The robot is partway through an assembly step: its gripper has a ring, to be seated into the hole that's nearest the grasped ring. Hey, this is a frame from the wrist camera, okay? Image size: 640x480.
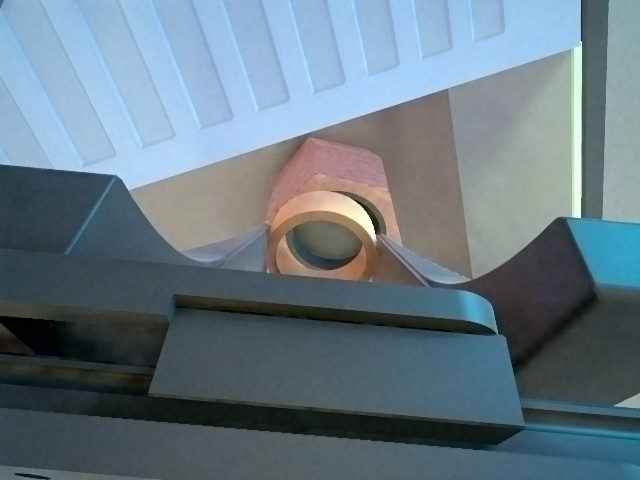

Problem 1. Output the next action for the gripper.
Tilt the ring's back end 2° to the far side, pivoting on its leading end. Shift the ring 5.6 mm right and 17.4 mm to the far side. Then guide it straight in.
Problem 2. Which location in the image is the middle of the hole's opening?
[335, 235]
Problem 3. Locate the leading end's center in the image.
[322, 237]
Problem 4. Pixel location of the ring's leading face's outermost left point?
[271, 236]
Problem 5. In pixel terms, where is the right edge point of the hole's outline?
[380, 235]
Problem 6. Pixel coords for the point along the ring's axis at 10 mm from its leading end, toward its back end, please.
[321, 251]
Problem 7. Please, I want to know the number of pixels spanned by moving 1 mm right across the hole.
2.1
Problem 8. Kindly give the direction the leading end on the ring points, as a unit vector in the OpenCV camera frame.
[0.04, -0.53, 0.85]
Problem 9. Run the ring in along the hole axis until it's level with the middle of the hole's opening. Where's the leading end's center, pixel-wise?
[323, 203]
